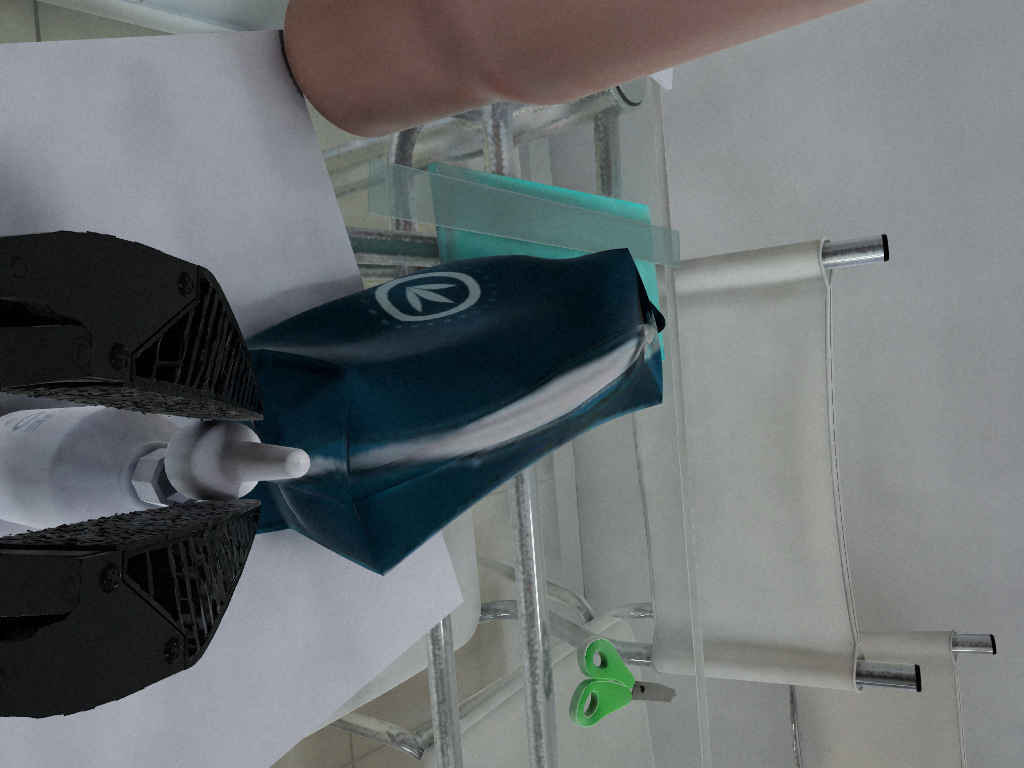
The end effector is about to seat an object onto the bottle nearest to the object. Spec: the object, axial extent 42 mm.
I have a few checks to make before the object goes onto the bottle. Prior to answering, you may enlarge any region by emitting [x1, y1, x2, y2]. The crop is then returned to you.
[80, 360, 320, 600]
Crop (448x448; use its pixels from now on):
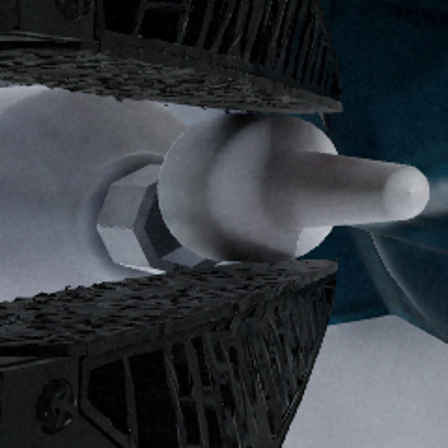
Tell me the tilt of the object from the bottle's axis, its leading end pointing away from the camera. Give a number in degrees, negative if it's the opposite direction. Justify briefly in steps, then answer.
If it were straight, the object would be seen about 26° from end-on
It's seen about 27° from end-on
Its tail end leans 27 - 26 = 1° away from the camera, so its leading end points towards the camera
Final answer: -1
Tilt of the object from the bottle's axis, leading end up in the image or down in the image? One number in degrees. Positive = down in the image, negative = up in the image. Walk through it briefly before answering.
Leading end at (226, 186)
30 mm back along its center line: (351, 190)
If it were straight, that would be at (347, 192)
The difference has a component of 2.4 px up in the image
At about 8.51 px/mm, that's 2.4 / 8.51 = 0.3 mm
Its tail end leans asin(0.3 / 30) = 1° that way, so its leading end points down in the image
Final answer: 1
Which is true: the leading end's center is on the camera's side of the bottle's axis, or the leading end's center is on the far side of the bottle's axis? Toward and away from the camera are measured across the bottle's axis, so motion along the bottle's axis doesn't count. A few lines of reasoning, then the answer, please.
Leading end at (226, 186), bottle at (189, 222)
Gap along the axis ≈ 3.6 mm
Pushed straight on, it lands at (214, 185)
Its miss has a component of 20.3 px away from the camera
Scale that way ≈ 7.31 px/mm
Offset = 20.3 / 7.31 = 2.8 mm
Final answer: far side
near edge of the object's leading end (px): (153, 180)
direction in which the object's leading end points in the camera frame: [-0.75, 0.05, 0.66]
